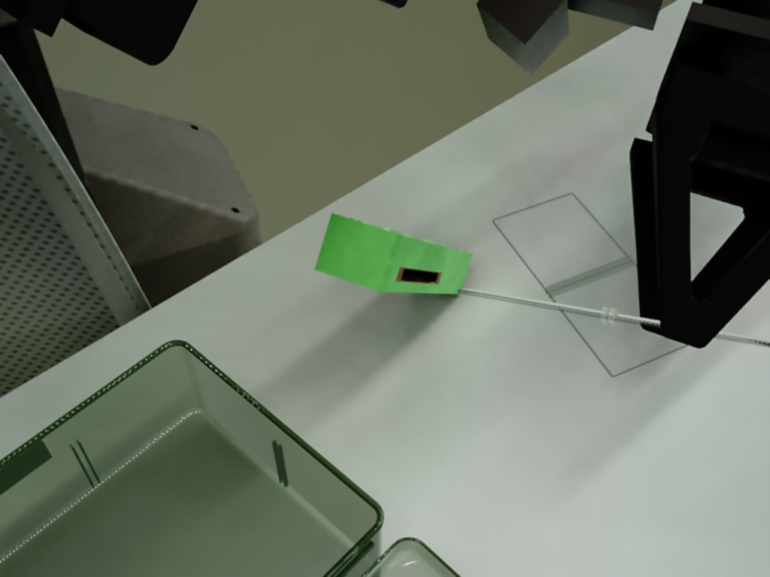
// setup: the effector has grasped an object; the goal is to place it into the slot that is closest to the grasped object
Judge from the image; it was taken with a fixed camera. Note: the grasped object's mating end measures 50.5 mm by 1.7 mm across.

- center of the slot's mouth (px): [421, 276]
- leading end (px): [466, 290]
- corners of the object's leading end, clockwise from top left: [458, 288], [475, 288], [474, 292], [457, 293]
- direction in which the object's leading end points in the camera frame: [-0.96, -0.17, 0.22]
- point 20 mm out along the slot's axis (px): [468, 292]
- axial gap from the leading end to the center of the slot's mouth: 19.3 mm
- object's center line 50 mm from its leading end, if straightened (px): [592, 332]
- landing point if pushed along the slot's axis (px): [421, 275]
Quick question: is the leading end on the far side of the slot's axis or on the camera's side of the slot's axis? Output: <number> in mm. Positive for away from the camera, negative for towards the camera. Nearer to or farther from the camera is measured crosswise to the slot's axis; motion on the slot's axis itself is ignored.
-0.2
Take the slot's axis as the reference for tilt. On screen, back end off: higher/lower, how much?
Higher, 9°
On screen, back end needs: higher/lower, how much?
Lower, 9°
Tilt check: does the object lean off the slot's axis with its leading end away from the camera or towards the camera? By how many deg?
towards, 4°
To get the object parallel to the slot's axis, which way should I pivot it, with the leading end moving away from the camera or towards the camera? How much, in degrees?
away, 4°
